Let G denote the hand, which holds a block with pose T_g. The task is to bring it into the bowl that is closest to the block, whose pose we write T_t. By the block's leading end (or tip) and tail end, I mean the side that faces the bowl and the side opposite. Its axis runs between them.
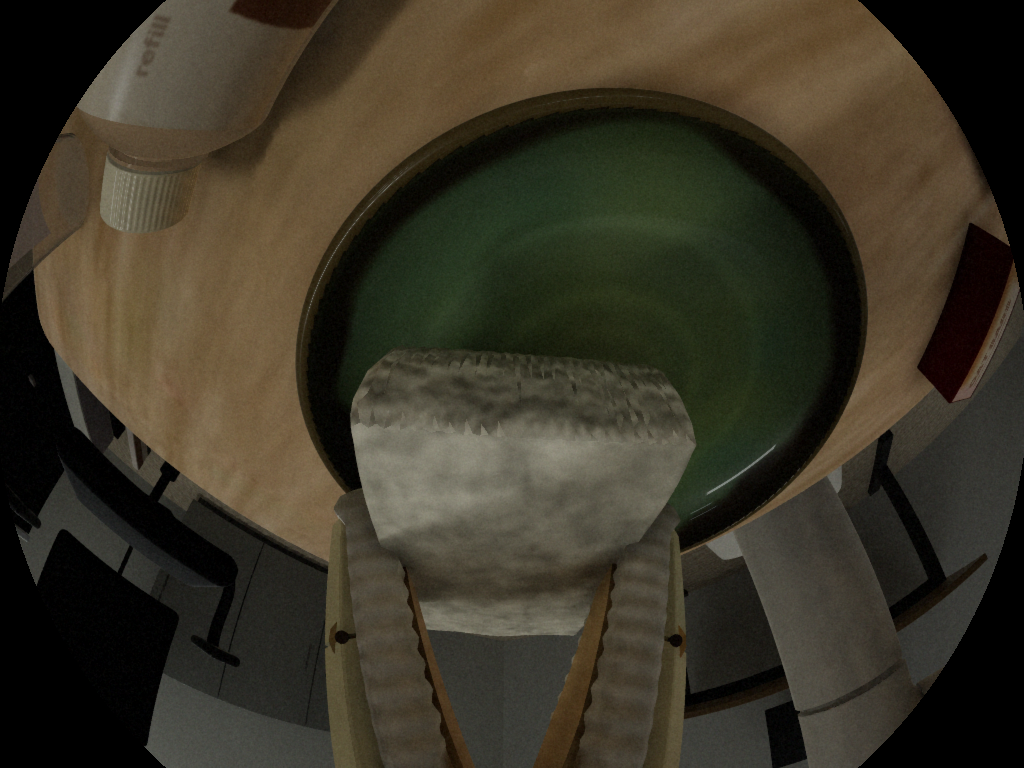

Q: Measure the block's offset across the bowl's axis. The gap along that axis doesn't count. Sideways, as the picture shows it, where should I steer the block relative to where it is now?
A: Further right
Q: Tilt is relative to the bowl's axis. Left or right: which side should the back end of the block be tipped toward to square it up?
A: Left
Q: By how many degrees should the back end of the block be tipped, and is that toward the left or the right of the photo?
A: 2°, toward the left.
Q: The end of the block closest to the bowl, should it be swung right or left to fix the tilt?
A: It should be swung right.
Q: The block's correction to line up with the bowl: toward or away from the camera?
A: Toward
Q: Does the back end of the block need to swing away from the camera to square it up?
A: Yes
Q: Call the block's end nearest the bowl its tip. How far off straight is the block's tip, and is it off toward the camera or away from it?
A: 6°, away from the camera
